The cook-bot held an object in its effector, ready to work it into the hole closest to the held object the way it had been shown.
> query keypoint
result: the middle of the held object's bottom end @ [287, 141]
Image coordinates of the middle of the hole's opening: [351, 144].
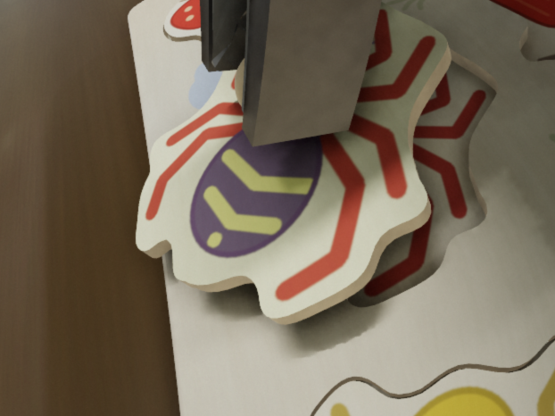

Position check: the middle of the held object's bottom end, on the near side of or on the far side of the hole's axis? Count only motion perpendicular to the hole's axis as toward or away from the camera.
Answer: near side
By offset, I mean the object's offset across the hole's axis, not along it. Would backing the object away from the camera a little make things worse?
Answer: No
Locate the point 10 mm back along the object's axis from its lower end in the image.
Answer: [260, 107]
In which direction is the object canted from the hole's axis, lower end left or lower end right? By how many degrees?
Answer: right, 7 degrees
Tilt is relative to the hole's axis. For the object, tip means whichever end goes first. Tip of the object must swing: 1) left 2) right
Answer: 1
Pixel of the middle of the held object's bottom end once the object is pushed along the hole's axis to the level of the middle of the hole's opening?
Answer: [306, 179]
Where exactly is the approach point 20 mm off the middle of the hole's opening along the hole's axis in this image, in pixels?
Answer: [325, 71]
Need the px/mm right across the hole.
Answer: 4.9
